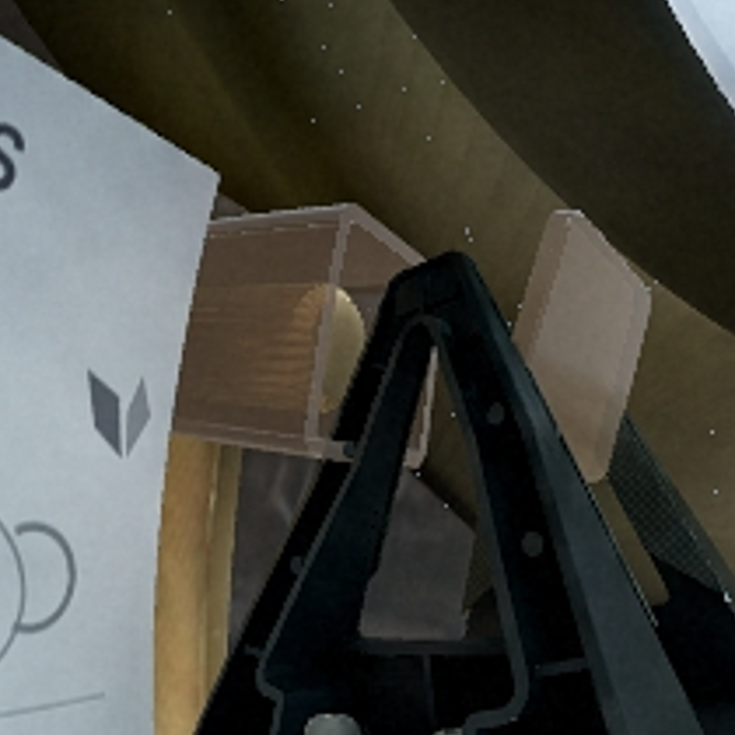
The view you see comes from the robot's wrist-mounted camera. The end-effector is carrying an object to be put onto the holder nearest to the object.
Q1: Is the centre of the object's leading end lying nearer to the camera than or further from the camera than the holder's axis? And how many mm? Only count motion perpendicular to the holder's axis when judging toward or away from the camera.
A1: Further, 10.7 mm
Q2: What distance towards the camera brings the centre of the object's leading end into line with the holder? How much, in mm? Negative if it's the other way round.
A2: 10.7
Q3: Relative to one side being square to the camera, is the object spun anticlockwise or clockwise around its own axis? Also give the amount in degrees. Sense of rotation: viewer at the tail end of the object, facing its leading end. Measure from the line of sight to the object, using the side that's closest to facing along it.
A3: Clockwise, 11 deg
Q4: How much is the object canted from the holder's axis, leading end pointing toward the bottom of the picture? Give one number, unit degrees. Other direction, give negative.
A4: -8
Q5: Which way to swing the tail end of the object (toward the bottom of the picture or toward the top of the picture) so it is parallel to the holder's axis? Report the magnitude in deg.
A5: Up, 8 deg
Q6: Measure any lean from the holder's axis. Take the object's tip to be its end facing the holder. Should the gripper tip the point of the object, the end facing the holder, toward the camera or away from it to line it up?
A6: Toward the camera
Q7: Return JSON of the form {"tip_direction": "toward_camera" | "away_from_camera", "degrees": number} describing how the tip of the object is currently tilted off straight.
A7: {"tip_direction": "away_from_camera", "degrees": 15}
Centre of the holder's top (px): (387, 349)
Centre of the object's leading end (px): (573, 358)
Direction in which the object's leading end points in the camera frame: [-0.83, -0.16, 0.53]
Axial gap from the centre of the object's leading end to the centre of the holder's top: 29.4 mm
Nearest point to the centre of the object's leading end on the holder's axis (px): (557, 354)
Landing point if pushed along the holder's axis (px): (416, 353)
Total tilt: 17 deg
